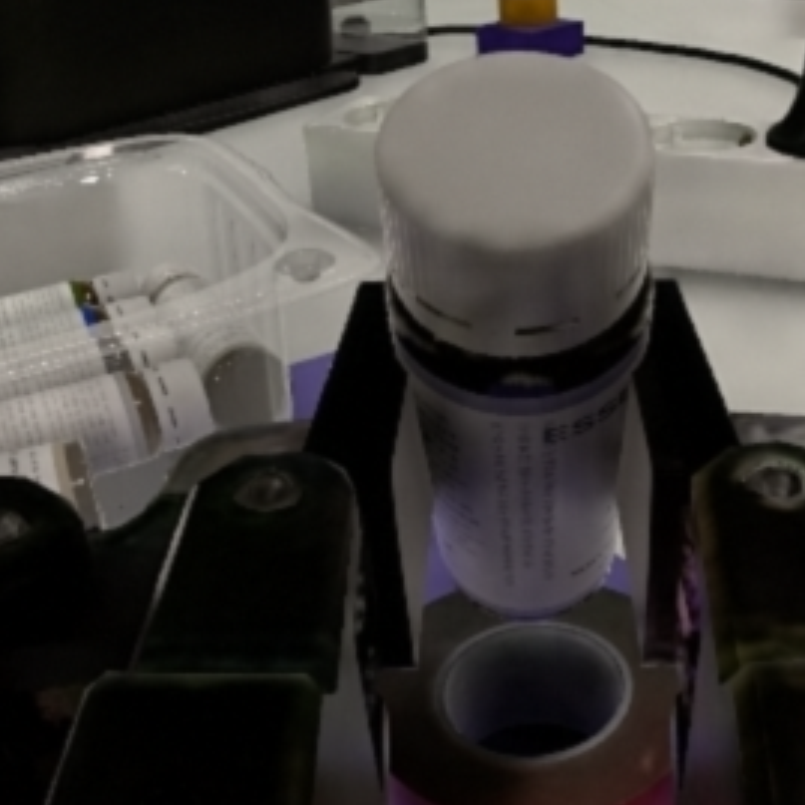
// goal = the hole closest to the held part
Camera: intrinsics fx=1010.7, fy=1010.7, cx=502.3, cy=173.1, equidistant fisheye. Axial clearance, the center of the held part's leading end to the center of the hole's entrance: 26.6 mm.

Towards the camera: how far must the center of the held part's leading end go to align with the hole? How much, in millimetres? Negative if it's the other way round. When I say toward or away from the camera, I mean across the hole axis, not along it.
2.3

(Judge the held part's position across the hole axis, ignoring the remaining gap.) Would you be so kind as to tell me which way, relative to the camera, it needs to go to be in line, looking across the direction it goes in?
Toward the camera

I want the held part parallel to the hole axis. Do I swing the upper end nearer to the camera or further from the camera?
further
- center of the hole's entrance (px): (533, 687)
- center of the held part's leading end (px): (528, 545)
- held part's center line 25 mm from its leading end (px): (525, 462)
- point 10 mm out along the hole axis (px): (531, 642)
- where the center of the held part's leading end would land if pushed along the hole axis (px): (534, 676)
